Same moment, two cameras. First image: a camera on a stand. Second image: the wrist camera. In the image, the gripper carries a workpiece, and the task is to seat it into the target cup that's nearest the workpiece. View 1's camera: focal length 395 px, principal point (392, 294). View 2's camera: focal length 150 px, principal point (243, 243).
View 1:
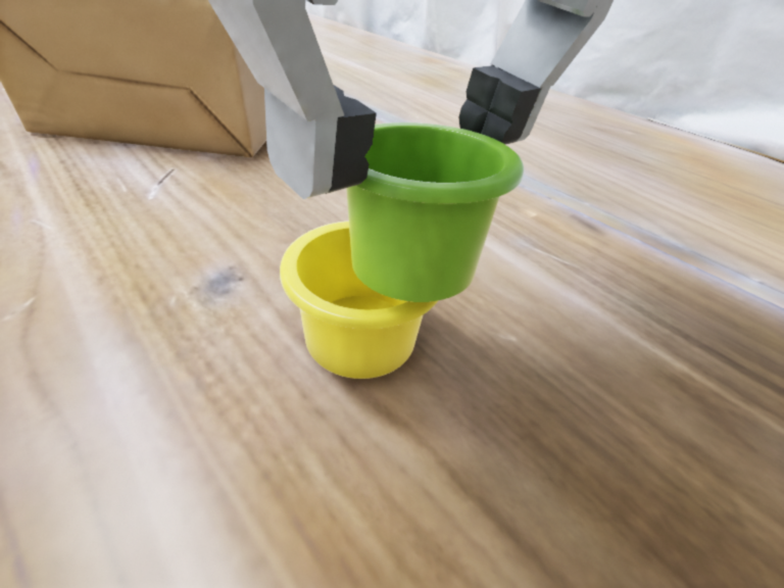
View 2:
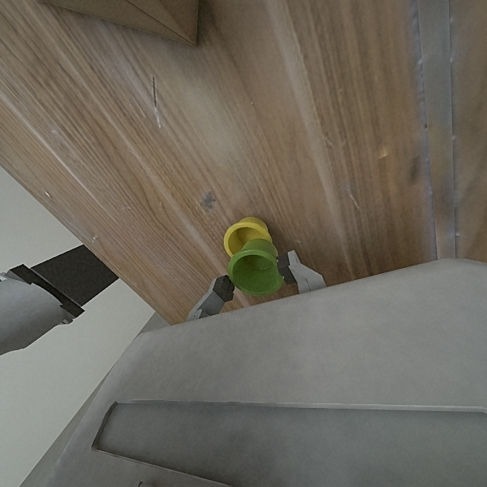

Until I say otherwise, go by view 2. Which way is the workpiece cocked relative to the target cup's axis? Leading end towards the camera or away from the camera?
Away
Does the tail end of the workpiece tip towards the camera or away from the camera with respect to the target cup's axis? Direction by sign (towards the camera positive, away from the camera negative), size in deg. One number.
3
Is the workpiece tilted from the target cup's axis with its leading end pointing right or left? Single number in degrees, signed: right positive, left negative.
2
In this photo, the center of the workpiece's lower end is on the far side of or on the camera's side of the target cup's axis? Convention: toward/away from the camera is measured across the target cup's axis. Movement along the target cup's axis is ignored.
Far side
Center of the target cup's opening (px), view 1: (364, 262)
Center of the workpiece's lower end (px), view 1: (413, 263)
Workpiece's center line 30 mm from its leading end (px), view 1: (423, 173)
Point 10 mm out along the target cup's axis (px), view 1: (366, 237)
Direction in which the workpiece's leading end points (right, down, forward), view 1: [-0.06, 0.78, 0.63]
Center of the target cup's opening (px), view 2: (247, 245)
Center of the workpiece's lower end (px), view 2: (259, 254)
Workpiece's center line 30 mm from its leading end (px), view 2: (255, 270)
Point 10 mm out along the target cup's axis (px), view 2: (245, 250)
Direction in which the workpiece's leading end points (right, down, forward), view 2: [0.20, -0.44, 0.88]
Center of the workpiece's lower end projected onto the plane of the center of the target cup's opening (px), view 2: (259, 252)
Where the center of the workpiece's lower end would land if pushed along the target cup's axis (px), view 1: (411, 273)
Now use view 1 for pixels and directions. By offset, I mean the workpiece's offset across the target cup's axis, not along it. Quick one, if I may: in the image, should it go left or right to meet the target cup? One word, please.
left
